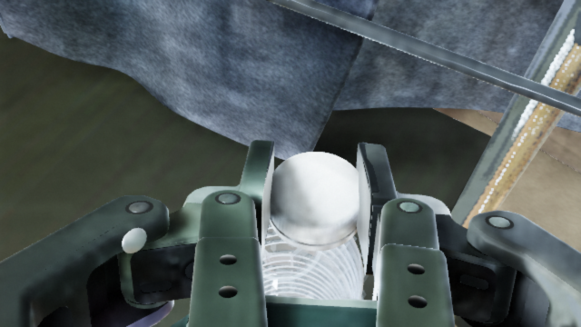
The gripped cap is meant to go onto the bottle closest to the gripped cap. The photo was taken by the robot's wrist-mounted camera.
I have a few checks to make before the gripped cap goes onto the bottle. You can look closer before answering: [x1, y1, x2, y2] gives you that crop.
[250, 90, 450, 290]
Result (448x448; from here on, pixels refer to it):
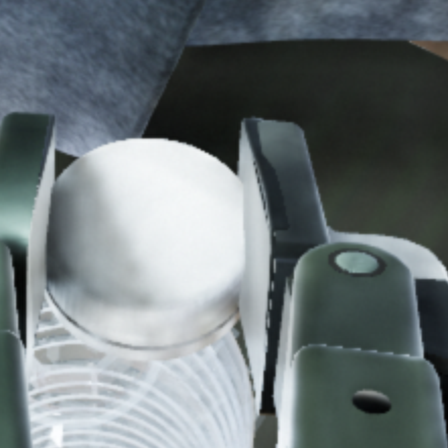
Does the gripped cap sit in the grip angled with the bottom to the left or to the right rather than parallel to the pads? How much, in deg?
right, 1°
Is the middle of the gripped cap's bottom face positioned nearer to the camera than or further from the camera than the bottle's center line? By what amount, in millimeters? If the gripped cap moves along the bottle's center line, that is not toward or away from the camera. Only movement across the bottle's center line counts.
nearer, 4.6 mm
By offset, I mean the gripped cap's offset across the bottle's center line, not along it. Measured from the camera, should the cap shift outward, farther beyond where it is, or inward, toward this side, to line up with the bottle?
Outward
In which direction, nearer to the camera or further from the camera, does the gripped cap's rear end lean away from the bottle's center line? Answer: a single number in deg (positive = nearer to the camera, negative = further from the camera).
-9
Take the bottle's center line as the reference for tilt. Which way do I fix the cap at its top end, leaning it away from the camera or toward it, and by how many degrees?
Toward the camera, 9°
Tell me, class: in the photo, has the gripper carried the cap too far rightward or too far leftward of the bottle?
It has carried it too far rightward.
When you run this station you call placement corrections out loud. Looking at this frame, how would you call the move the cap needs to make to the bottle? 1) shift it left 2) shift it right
1
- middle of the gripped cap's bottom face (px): [146, 270]
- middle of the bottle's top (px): [70, 306]
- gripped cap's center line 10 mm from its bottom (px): [149, 225]
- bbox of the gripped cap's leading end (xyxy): [40, 187, 252, 362]
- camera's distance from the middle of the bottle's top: 19.7 cm
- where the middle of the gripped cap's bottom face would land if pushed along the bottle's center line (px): [142, 334]
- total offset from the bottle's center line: 11.6 mm
